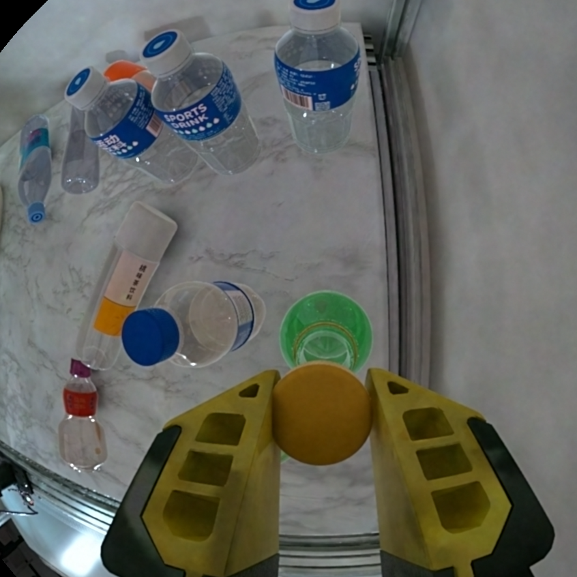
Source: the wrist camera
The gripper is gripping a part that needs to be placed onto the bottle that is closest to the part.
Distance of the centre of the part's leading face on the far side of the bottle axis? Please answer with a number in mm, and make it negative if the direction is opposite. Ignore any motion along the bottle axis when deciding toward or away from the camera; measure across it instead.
5.9
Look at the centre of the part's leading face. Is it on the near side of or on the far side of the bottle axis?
far side
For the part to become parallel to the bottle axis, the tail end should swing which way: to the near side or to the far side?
far side
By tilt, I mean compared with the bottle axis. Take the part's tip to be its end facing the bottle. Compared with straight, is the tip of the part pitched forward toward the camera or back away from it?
The tip is pitched back away from the camera.
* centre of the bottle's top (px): (324, 360)
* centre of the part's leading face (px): (320, 408)
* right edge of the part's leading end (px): (368, 410)
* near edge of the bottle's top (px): (326, 332)
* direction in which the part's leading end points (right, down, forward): [-0.01, 0.14, 0.99]
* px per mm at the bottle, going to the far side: 2.2
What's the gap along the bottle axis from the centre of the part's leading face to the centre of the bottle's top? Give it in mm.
Hard to tell from nearly end-on: about 32 to 45 mm. A side view would settle it.
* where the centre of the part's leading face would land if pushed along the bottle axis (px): (323, 373)
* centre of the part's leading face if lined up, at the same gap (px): (323, 390)
